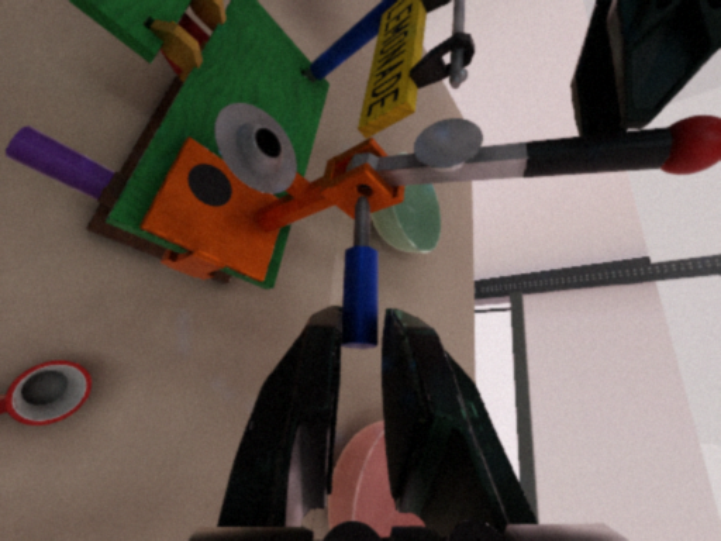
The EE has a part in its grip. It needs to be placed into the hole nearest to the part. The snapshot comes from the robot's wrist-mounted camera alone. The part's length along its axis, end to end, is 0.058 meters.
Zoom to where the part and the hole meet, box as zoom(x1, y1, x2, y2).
zoom(280, 130, 430, 280)
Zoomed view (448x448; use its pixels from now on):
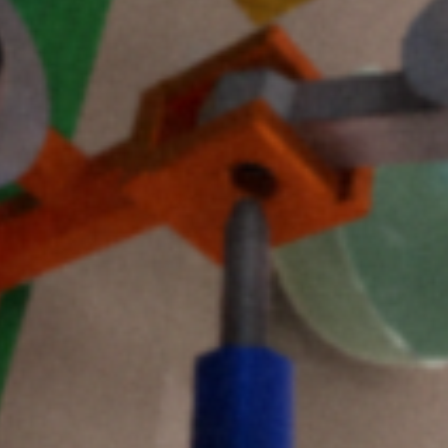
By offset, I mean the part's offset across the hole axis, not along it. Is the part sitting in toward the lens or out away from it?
in
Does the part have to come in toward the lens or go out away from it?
out
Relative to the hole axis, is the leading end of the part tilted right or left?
Left
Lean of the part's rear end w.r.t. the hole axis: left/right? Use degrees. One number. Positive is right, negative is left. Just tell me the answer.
7.6
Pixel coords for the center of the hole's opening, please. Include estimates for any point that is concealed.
[251, 181]
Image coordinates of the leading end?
[247, 204]
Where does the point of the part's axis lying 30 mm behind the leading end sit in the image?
[242, 407]
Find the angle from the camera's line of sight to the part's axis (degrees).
54.1°
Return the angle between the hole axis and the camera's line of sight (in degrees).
52.3°
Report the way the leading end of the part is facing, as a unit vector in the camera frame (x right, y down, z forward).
[0.02, -0.92, 0.38]
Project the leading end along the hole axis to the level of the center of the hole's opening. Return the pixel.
[253, 173]
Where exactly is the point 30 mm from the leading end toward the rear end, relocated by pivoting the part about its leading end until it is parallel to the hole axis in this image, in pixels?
[209, 403]
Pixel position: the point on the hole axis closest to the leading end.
[245, 212]
